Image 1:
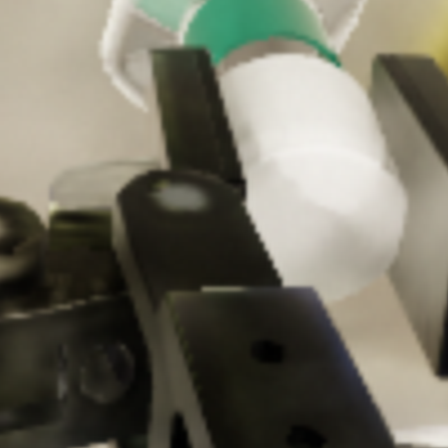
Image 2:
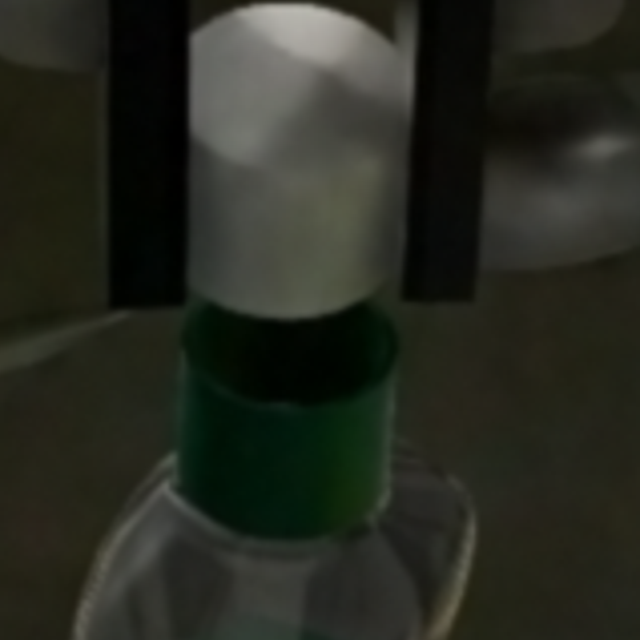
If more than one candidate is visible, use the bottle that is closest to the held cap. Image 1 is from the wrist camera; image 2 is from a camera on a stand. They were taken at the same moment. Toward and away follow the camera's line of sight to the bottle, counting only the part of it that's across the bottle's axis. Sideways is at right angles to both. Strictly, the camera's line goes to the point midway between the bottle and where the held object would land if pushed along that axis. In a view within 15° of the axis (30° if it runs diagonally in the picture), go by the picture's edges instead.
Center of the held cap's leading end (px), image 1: (279, 133)
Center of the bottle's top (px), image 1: (272, 101)
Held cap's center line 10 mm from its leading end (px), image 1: (293, 183)
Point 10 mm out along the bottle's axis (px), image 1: (285, 138)
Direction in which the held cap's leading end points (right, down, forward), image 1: [0.00, -0.49, 0.87]
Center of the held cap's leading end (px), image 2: (279, 229)
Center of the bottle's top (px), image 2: (289, 341)
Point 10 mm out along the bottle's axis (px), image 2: (294, 260)
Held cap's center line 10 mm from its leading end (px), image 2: (286, 153)
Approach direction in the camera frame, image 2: [-0.03, 0.77, 0.64]
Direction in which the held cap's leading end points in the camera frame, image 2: [-0.04, 0.69, 0.72]
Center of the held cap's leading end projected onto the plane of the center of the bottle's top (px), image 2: (274, 327)
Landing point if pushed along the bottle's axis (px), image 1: (263, 88)
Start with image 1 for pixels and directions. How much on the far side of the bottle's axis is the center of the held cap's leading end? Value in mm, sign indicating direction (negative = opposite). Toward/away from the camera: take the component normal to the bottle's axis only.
-2.3
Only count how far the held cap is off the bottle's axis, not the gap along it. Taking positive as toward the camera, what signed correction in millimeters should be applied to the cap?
-2.3 mm
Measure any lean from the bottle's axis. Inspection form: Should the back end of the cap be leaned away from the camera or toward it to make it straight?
The back end should be leaned 6° toward the camera.
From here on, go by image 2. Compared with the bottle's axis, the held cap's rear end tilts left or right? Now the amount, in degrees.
1° right
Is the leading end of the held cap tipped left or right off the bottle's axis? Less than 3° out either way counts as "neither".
neither
